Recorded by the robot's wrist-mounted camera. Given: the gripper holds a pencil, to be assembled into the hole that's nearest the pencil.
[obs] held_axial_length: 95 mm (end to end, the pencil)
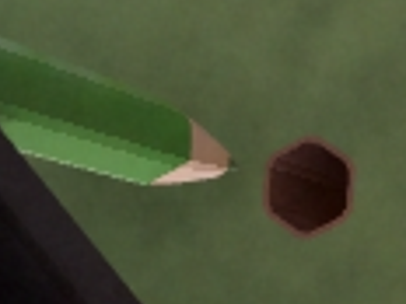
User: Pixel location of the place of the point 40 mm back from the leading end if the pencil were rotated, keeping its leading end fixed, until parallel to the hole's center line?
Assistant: [39, 105]
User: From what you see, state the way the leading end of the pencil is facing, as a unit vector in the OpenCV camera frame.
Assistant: [0.42, 0.16, 0.89]
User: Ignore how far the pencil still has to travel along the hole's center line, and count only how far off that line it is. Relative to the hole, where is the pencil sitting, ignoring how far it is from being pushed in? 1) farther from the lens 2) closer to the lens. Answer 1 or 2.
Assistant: 1
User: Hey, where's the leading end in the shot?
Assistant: [235, 167]
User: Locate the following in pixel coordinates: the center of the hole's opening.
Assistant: [308, 186]
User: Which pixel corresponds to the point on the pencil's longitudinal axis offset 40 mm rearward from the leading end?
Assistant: [44, 105]
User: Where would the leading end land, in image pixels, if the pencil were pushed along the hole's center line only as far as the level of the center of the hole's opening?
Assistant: [262, 175]
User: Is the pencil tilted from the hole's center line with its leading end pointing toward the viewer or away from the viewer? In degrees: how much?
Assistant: Away, 1 deg
